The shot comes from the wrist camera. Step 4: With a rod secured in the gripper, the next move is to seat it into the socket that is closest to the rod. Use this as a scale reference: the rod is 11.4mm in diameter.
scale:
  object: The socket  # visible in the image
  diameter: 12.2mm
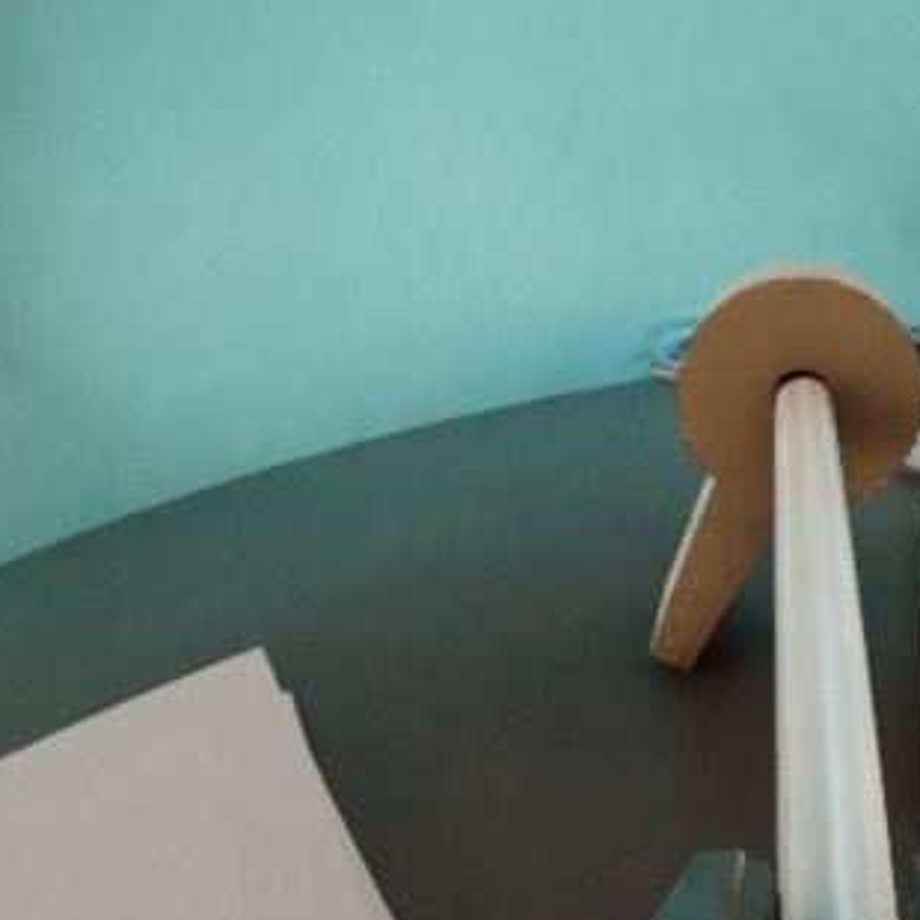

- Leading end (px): (803, 402)
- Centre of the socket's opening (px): (801, 397)
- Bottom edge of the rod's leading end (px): (803, 428)
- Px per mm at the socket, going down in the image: 4.6
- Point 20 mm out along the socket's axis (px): (802, 418)
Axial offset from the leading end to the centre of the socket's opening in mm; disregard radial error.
Unclear from nearly end-on: probably 1 to 25 mm. A look from the side would settle it.
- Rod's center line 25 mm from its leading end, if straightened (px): (805, 431)
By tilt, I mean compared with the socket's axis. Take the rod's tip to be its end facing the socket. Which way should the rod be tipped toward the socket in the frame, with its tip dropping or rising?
dropping
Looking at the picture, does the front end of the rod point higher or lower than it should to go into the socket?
higher
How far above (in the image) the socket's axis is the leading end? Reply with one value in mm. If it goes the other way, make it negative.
-0.2
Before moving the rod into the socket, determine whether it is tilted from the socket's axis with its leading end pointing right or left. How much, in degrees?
0°
